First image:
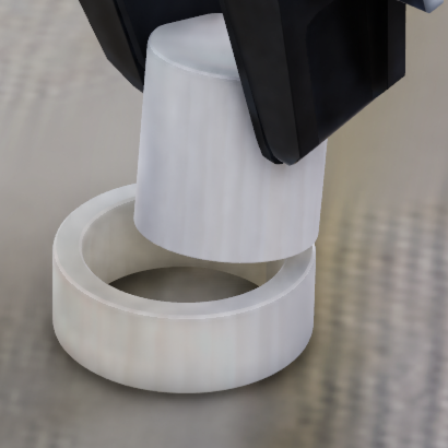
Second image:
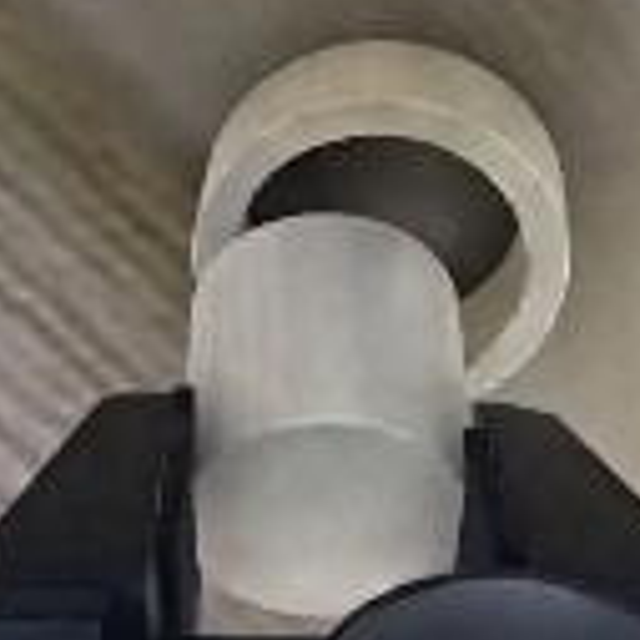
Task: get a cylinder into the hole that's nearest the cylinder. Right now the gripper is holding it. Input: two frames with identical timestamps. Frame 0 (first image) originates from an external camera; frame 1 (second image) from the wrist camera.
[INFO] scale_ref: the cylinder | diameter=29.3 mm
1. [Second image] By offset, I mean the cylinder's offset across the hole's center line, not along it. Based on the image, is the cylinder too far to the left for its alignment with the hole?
Yes
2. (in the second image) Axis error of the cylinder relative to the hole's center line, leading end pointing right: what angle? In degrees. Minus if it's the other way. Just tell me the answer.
-4.5
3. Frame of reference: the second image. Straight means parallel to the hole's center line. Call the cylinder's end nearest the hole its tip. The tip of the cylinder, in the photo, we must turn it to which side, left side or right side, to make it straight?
right
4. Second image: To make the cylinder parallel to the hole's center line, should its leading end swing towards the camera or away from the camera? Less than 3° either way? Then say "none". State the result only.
away
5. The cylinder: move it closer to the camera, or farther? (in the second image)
Closer
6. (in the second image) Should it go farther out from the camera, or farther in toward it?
Farther in toward the camera, 4 mm.
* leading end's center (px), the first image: (225, 226)
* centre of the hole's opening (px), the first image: (184, 244)
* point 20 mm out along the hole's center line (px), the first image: (185, 136)
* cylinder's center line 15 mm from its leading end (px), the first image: (233, 138)
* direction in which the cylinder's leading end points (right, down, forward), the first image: [-0.07, 0.92, 0.39]
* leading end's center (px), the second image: (324, 315)
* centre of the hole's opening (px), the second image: (378, 268)
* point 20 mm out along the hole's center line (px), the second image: (371, 371)
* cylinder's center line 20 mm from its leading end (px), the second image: (326, 446)
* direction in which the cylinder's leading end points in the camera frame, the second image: [0.02, -0.67, 0.74]
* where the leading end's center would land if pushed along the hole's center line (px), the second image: (327, 294)
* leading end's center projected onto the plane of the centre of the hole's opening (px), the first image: (225, 250)
